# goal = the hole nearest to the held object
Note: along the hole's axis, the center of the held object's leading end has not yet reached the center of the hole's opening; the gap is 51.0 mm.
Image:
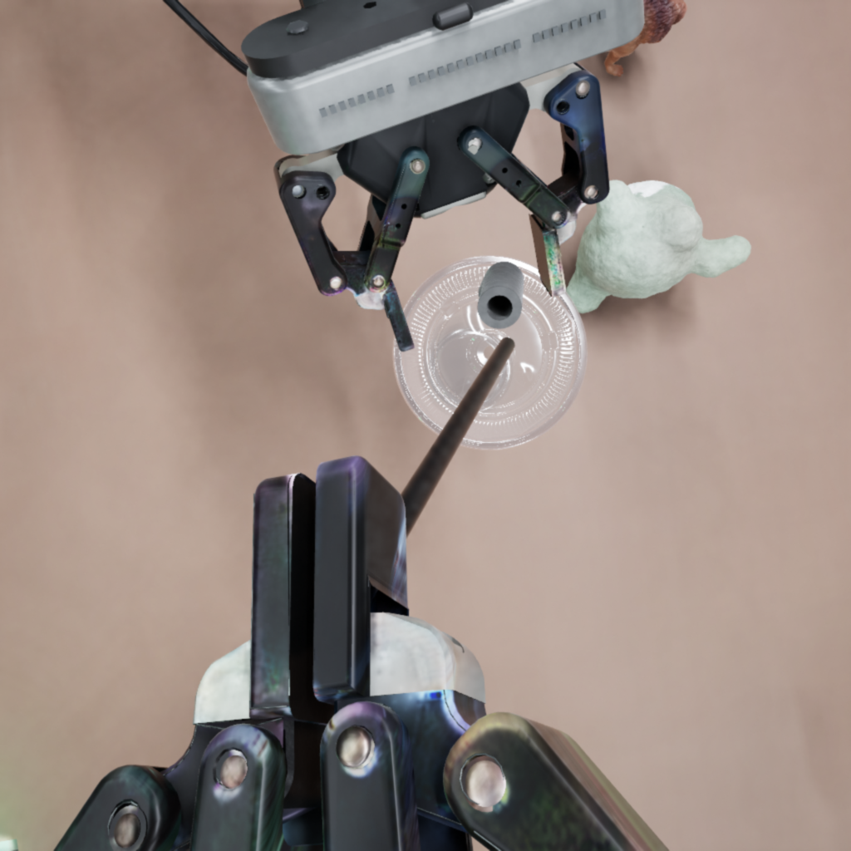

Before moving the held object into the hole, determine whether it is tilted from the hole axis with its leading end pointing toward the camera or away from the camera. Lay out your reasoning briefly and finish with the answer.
Leading end at [507, 345]
50 mm back along its center line: [482, 385]
If it were straight, that would be at [500, 399]
The difference has a component of 10.8 px toward the camera
At about 3.02 px/mm, that's 10.8 / 3.02 = 3.6 mm
Its tail end leans asin(3.6 / 50) = 4° that way, so its leading end points away from the camera
Final answer: away
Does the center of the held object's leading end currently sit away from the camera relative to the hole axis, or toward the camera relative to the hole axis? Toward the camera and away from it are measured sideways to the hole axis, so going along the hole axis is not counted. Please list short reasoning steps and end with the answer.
Leading end at [507, 345], hole at [499, 308]
Gap along the axis ≈ 51.0 mm
Pushed straight in, it lands at [512, 304]
Its miss has a component of 4.8 px toward the camera
Scale that way ≈ 2.31 px/mm
Offset = 4.8 / 2.31 = 2.1 mm
Final answer: toward
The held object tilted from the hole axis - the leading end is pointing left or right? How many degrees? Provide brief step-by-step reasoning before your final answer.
Leading end at [507, 345]
50 mm back along its center line: [482, 385]
If it were straight, that would be at [500, 399]
The difference has a component of 19.4 px left
At about 3.28 px/mm, that's 19.4 / 3.28 = 5.9 mm
Its tail end leans asin(5.9 / 50) = 7° that way, so its leading end points right
Final answer: right, 7 degrees
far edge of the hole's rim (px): [497, 320]
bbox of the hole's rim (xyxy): [486, 295, 512, 320]
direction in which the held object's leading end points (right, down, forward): [0.24, -0.34, 0.91]
